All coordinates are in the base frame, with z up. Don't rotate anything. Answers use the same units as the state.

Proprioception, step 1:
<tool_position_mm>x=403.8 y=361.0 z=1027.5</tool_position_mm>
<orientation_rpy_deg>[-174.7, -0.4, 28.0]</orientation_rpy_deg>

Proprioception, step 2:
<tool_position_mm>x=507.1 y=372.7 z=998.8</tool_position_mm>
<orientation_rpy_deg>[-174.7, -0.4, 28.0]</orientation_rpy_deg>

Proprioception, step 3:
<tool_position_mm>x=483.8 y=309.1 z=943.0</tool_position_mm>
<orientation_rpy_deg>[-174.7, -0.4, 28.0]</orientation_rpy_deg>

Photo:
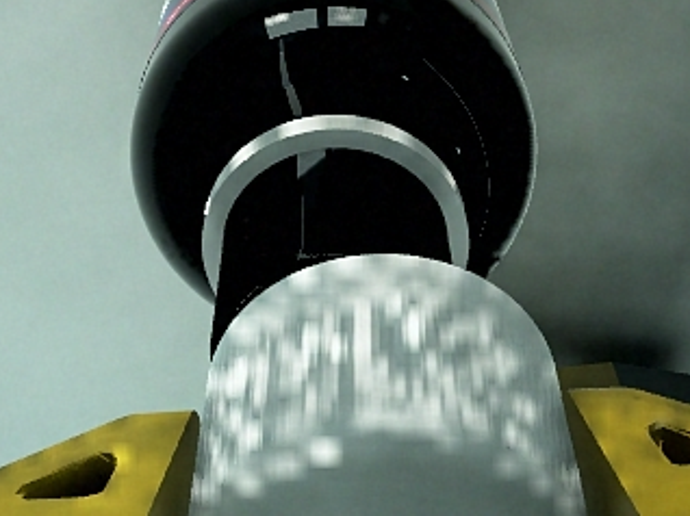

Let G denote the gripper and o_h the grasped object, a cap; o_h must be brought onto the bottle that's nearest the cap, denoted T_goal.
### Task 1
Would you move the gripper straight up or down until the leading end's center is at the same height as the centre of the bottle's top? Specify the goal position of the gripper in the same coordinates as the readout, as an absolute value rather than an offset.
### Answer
x=483.8 y=309.1 z=928.9

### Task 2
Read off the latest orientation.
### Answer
[-174.7, -0.4, 28.0]

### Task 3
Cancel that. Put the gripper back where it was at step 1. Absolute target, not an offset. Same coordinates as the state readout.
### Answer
x=403.8 y=361.0 z=1027.5
